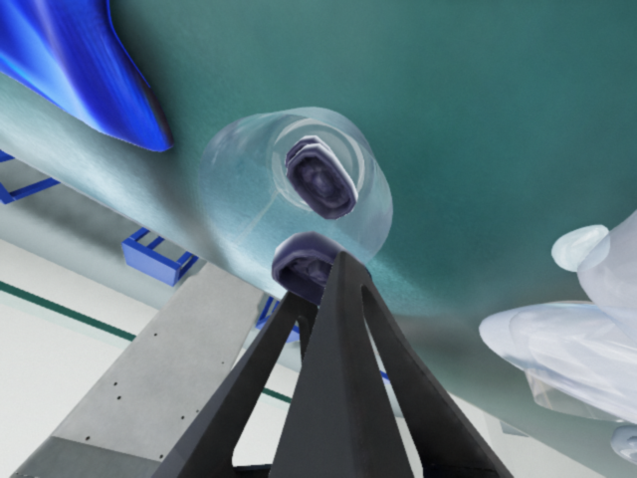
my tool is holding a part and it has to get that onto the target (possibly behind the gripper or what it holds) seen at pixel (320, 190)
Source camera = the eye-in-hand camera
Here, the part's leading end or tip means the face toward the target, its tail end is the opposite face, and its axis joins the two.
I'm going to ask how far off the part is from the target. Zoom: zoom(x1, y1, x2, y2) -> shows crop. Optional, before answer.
zoom(250, 70, 500, 320)
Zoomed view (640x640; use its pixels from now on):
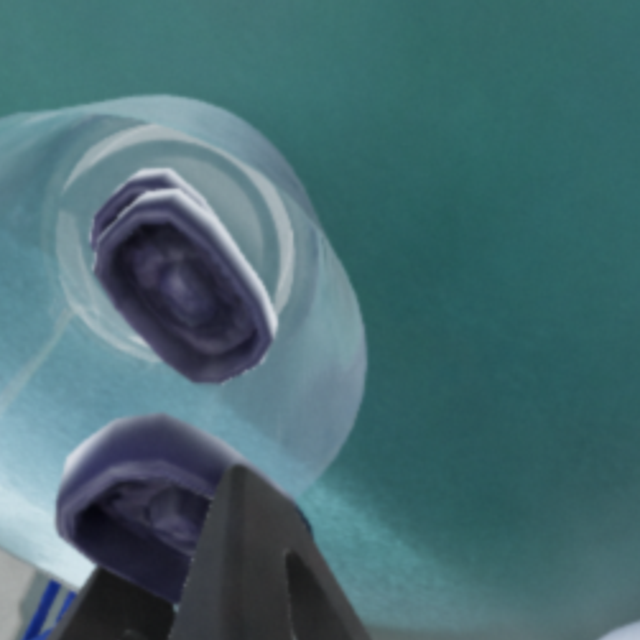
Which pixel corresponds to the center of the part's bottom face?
(192, 498)
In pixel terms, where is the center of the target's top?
(182, 308)
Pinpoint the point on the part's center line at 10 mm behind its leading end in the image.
(191, 541)
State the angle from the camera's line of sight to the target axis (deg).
32
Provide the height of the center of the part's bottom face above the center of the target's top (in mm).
47.0
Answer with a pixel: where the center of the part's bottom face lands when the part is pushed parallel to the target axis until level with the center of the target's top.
(230, 360)
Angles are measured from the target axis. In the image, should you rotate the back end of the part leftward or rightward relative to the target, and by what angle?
Leftward, 11°
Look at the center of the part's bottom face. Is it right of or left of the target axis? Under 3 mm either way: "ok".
Right
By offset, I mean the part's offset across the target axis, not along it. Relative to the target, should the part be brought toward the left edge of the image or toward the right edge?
It should be brought toward the left edge.
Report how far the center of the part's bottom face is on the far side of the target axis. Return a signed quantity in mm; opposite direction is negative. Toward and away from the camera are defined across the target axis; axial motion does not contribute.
9.7
